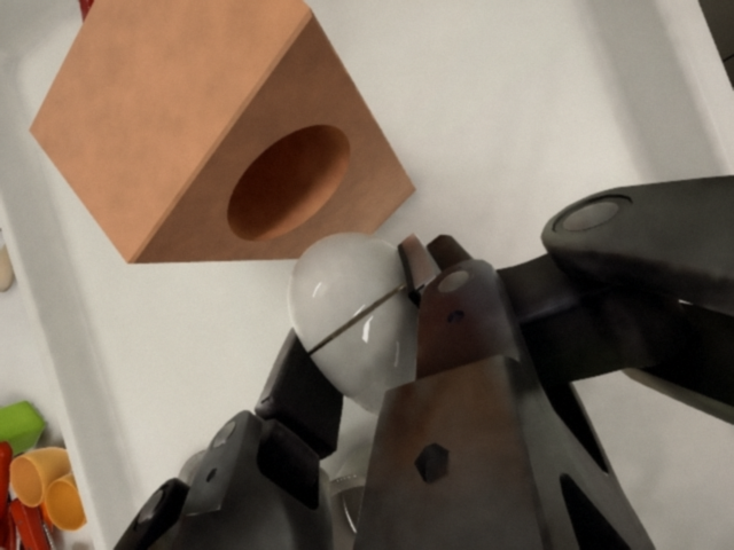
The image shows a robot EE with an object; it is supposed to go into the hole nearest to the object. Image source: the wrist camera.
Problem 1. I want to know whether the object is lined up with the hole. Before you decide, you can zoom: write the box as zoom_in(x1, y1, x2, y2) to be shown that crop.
zoom_in(130, 60, 510, 440)
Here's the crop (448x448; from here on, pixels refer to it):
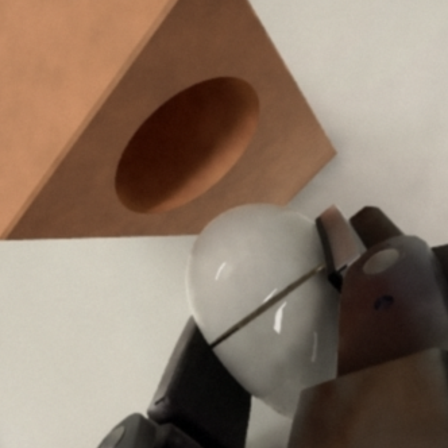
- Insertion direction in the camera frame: [-0.66, -0.74, 0.15]
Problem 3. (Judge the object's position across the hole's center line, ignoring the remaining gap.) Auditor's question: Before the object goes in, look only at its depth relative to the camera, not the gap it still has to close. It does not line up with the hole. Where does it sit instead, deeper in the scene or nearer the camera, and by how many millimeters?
Deeper in the scene, 10 mm
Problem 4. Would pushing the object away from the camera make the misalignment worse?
Yes
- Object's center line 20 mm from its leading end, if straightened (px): (269, 275)
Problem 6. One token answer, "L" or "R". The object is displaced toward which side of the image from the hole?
L
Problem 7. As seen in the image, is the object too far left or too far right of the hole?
Too far left
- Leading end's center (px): (219, 218)
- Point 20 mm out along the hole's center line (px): (249, 214)
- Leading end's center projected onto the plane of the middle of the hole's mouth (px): (189, 184)
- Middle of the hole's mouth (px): (194, 154)
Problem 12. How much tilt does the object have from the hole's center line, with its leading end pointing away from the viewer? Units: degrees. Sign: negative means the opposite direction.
-3
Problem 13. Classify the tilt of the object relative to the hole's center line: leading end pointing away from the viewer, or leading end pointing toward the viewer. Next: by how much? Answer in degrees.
3° toward
